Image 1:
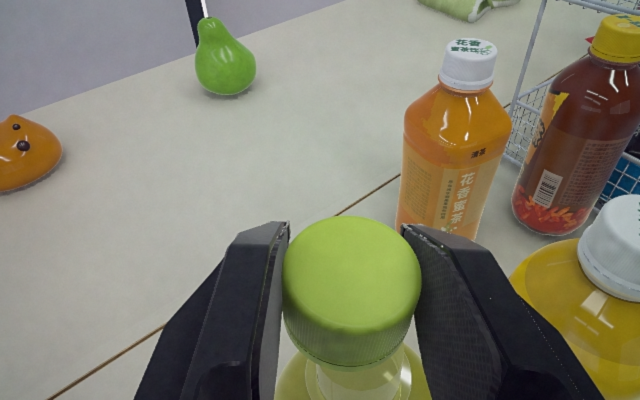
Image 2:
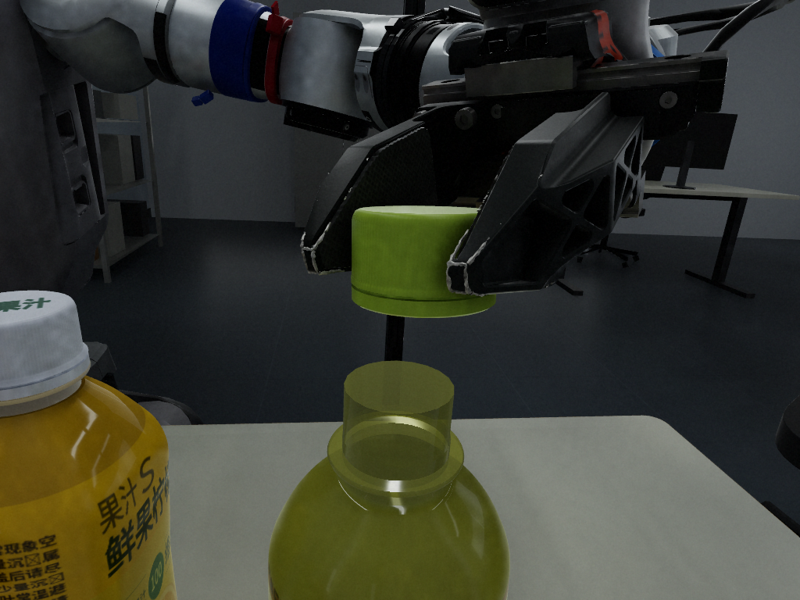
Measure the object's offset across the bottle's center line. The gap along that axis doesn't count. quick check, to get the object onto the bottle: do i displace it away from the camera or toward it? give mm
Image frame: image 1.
away from the camera, 1.7 mm
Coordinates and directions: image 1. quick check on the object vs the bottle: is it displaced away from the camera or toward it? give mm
toward the camera, 1.7 mm
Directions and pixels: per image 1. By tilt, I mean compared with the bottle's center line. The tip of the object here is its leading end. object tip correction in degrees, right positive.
5
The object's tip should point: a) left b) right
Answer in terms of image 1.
b
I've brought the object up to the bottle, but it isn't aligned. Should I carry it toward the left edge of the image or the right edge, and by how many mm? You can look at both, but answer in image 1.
The right edge, 3.4 mm
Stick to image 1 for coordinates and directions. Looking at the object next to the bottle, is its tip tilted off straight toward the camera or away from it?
Its tip is tilted off away from the camera.
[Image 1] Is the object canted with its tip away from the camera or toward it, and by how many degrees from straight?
Tip away from the camera, 2°
